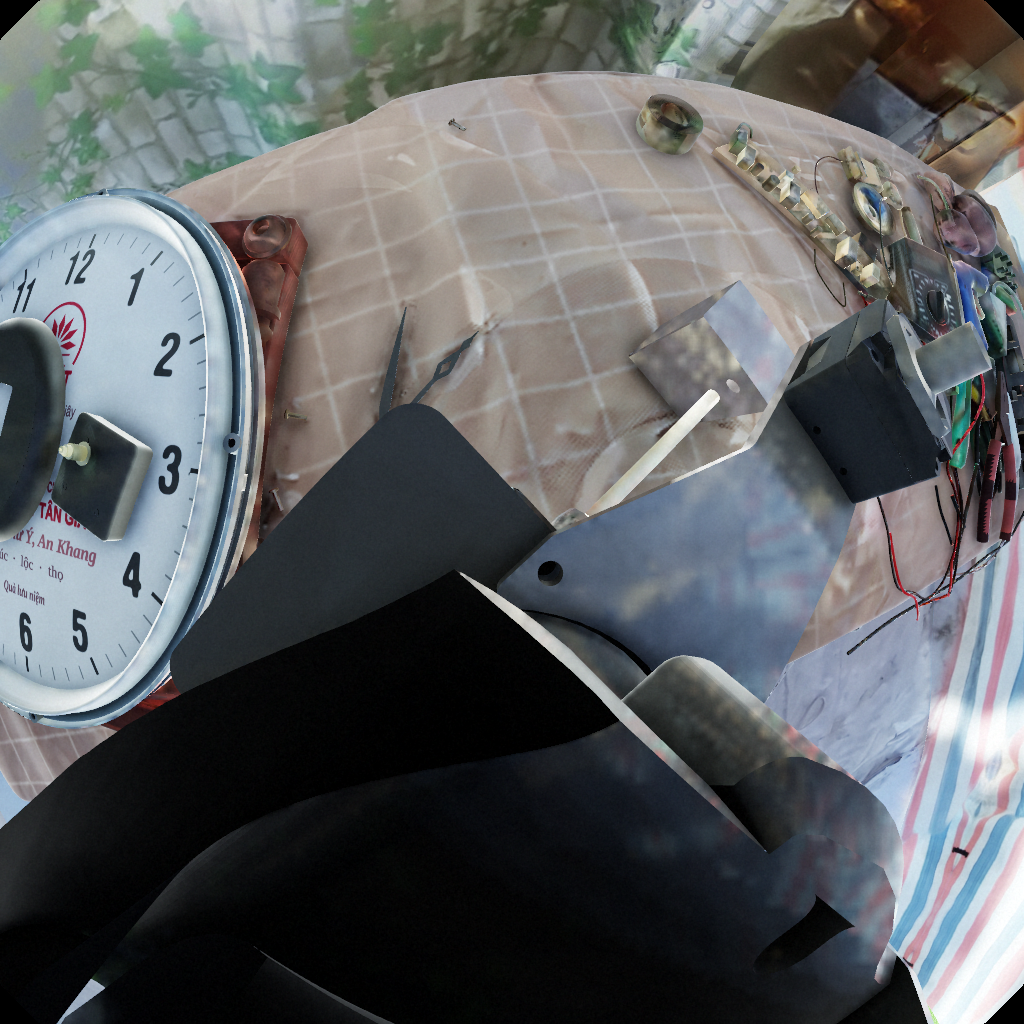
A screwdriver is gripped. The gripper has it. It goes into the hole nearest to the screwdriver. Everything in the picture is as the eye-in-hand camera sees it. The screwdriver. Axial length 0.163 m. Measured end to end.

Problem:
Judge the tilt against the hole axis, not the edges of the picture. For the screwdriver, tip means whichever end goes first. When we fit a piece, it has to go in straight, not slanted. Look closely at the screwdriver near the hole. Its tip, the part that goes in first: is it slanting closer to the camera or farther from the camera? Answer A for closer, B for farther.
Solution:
B
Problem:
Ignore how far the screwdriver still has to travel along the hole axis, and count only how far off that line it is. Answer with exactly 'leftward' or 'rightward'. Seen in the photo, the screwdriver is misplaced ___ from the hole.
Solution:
leftward
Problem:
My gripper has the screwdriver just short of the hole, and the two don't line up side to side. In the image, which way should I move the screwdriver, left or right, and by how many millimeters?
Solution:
Right, 3.6 mm
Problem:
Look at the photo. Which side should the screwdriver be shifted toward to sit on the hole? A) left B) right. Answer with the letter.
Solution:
B
